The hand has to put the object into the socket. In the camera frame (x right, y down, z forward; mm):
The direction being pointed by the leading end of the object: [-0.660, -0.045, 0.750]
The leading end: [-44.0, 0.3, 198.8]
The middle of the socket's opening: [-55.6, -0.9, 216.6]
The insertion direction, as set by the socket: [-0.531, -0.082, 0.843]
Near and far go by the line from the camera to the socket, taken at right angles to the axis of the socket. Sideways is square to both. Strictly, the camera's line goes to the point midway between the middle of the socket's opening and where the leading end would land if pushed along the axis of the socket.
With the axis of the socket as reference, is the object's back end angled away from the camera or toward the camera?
Away
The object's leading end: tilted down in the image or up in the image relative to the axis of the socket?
Down
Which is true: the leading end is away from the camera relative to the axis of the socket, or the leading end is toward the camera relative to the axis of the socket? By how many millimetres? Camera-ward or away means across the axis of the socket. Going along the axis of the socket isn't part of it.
0 mm
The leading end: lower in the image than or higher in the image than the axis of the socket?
Higher
